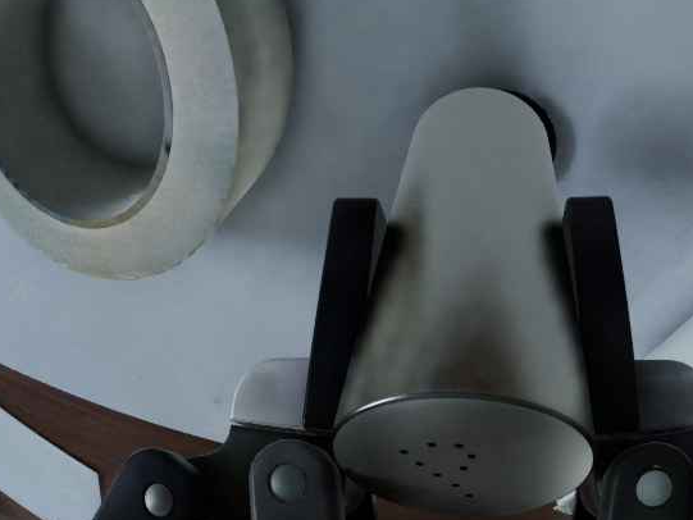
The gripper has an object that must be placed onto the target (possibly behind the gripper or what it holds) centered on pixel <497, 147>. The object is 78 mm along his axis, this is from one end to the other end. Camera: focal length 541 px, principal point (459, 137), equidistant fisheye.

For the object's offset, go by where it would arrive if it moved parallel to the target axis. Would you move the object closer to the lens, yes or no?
No
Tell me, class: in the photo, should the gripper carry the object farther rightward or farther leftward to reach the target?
It should carry it farther rightward.
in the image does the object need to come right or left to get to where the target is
right
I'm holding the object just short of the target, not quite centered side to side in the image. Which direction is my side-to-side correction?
Rightward.
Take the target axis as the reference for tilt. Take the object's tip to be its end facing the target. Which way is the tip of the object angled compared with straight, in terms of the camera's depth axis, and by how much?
Toward the camera, 7°
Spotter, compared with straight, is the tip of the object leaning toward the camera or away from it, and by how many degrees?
Toward the camera, 7°
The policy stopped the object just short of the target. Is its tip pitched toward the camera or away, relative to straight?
Its tip is pitched toward the camera.
